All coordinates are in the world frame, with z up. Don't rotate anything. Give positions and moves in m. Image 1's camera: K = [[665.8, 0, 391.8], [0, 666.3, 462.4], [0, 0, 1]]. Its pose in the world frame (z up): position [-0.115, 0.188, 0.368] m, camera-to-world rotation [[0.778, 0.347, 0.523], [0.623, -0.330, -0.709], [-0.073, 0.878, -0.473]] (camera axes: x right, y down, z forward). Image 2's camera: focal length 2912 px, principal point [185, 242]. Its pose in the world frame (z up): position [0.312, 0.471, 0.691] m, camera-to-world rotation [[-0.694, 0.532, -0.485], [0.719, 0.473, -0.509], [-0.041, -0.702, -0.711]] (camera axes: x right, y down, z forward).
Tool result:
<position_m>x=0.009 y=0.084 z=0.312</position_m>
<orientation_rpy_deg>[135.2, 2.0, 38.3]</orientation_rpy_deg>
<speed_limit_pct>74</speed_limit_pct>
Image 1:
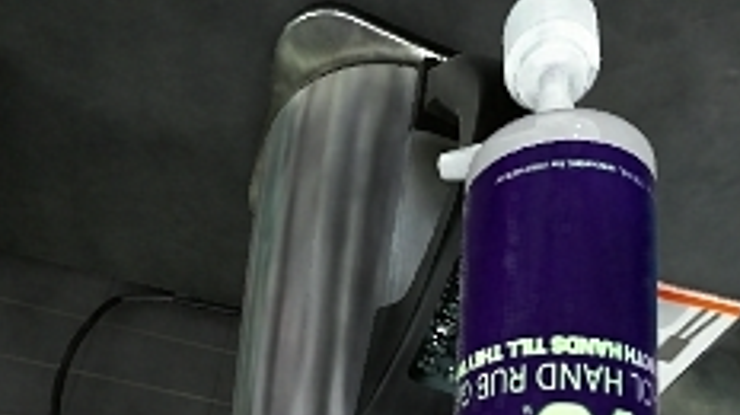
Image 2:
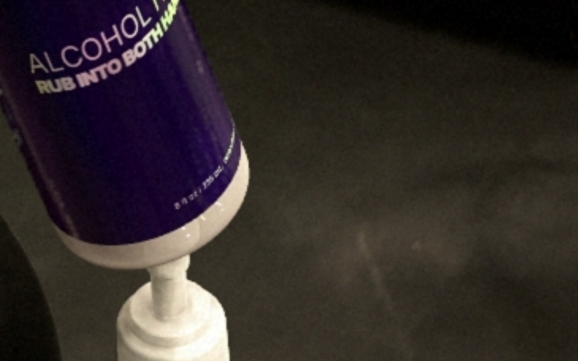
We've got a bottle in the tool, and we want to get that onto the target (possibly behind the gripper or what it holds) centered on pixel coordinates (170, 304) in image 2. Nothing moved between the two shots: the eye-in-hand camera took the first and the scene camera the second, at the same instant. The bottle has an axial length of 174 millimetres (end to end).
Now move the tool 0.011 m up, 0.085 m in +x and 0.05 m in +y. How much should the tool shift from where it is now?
x=0.085 y=0.050 z=0.011
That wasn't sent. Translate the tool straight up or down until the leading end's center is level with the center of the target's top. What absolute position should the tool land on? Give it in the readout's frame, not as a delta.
x=0.009 y=0.084 z=0.278
